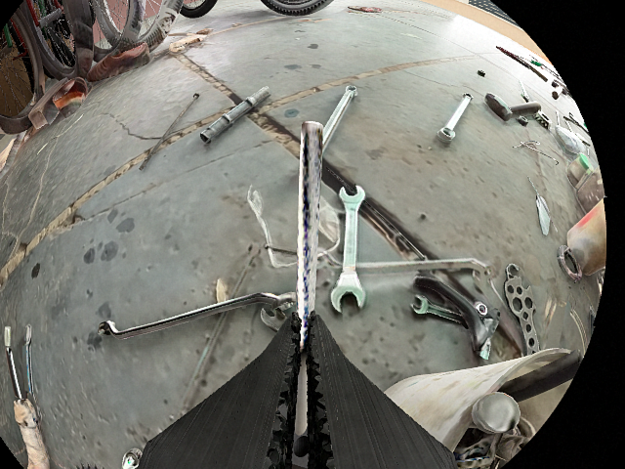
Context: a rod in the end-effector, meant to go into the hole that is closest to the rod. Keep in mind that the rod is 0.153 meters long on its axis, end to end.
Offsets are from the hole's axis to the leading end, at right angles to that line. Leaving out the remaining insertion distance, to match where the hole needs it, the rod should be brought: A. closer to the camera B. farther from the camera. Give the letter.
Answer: A

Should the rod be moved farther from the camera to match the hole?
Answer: No
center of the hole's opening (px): (302, 446)
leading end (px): (301, 427)
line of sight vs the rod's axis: 30.2°
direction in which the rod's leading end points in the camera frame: [-0.04, 0.96, 0.29]
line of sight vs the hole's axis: 25.6°
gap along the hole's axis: 21 mm
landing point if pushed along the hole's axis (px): (301, 442)
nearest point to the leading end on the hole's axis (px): (302, 431)
